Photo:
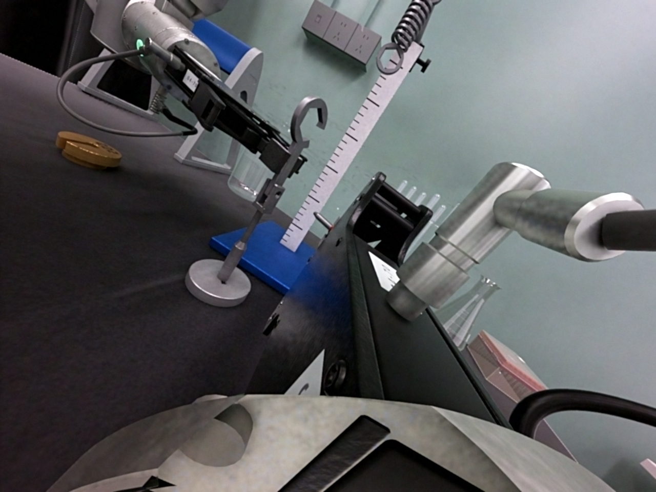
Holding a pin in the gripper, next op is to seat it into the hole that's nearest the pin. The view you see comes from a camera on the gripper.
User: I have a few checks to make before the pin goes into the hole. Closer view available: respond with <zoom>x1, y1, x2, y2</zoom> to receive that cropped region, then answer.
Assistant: <zoom>250, 150, 350, 250</zoom>
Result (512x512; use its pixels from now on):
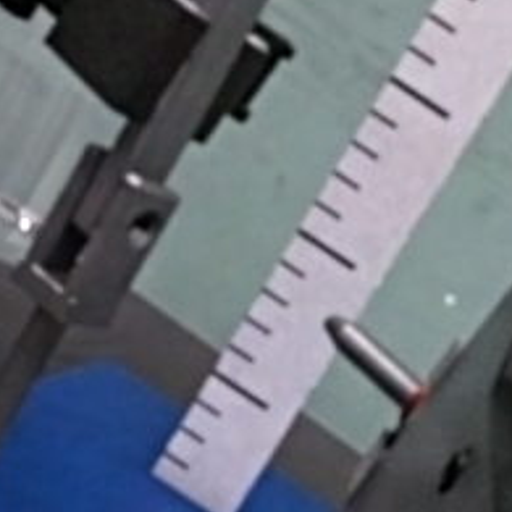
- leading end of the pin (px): (329, 320)
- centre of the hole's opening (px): (142, 228)
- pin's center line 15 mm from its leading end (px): (393, 379)
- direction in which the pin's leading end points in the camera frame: [-0.65, -0.63, 0.42]
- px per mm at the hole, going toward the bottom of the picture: 6.3
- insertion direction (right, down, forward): [-0.73, -0.62, 0.29]
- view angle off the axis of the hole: 55°
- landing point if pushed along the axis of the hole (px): (175, 196)
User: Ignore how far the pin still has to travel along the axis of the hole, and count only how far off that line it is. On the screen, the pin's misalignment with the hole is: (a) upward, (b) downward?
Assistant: (a) upward
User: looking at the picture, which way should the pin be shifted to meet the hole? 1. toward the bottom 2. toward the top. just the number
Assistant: 1
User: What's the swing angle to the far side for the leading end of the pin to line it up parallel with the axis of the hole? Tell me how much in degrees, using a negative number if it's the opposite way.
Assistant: -8
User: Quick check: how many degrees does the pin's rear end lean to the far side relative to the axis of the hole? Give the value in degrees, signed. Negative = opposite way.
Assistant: -8
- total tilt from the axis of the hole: 9°
